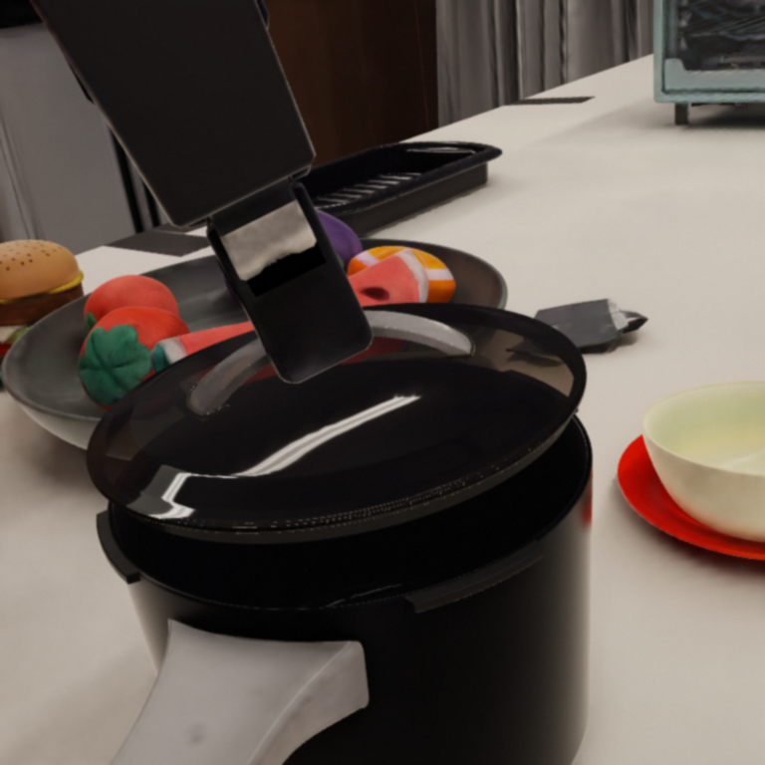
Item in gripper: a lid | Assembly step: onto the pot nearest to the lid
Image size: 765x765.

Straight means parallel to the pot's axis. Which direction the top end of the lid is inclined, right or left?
It is inclined to the left.
